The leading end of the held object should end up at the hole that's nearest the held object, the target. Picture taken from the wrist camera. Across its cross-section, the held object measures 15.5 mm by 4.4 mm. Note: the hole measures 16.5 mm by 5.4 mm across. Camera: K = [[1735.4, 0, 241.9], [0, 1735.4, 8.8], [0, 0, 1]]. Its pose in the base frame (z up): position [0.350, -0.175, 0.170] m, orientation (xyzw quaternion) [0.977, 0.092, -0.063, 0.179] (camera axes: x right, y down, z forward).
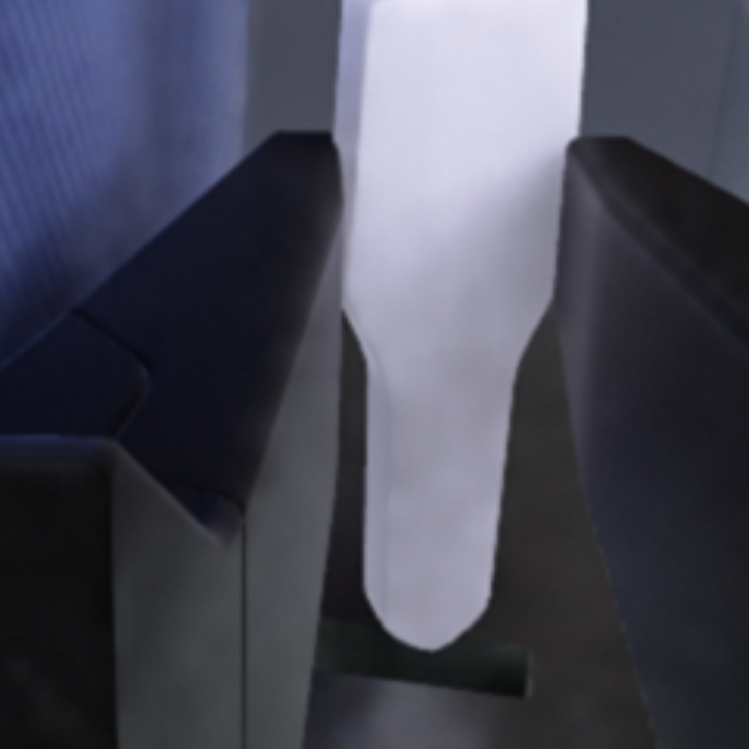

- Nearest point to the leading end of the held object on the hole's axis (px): (416, 630)
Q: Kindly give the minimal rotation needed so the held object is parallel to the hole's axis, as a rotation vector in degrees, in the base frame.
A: [-2, 0, -1]
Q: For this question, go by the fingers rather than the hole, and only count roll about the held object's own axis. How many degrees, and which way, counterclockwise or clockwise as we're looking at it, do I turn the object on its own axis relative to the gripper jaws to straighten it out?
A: 19 degrees clockwise
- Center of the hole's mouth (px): (414, 656)
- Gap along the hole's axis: 2 mm
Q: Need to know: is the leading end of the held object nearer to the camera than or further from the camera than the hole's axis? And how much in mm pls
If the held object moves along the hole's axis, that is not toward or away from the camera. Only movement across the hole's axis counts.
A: 0 mm
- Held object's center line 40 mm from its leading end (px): (457, 119)
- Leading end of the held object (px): (423, 632)
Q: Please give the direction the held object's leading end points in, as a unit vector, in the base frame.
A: [0.14, -0.99, -0.04]
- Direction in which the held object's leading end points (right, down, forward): [-0.01, 0.93, 0.38]
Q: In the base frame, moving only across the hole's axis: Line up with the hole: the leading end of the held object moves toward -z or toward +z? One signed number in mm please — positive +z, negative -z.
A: 0
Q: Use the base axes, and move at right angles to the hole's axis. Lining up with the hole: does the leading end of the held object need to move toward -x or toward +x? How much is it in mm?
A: -x, 1 mm
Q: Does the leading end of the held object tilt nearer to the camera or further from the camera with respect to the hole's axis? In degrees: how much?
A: Further, 2°
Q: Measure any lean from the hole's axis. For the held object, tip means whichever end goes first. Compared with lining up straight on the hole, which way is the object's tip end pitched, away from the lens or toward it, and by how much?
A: Away from the lens, 2°
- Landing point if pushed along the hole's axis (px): (421, 658)
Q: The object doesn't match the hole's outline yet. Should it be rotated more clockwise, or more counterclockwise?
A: It should be rotated more clockwise.
